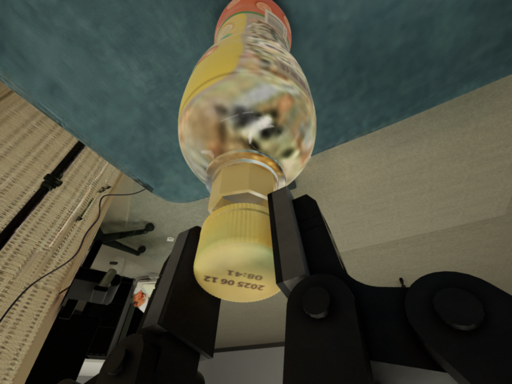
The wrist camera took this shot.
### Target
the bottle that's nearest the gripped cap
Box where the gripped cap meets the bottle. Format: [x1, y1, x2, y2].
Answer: [180, 150, 340, 310]
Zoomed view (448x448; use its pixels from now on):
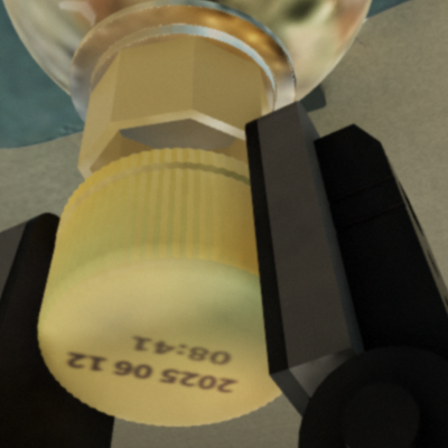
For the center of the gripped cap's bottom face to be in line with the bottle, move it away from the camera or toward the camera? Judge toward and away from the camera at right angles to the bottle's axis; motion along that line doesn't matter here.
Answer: toward
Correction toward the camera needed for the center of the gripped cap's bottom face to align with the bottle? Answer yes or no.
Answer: yes
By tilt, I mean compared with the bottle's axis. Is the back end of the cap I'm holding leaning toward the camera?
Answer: Yes.
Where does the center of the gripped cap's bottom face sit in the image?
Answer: [179, 242]
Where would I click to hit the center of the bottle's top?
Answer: [178, 177]
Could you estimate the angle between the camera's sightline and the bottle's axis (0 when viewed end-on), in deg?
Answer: 53°
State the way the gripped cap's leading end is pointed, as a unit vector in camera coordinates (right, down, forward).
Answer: [-0.01, -0.56, 0.83]
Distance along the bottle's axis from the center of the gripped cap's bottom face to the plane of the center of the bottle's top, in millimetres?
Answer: 5.8 mm
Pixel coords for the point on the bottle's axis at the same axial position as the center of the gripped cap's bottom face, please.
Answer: [176, 215]
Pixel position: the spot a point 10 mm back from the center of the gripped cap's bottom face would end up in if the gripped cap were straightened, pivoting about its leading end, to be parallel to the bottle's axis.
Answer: [176, 315]
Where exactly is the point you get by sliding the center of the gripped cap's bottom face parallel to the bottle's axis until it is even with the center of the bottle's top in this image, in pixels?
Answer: [181, 205]
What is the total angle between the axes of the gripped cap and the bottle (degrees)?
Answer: 13°
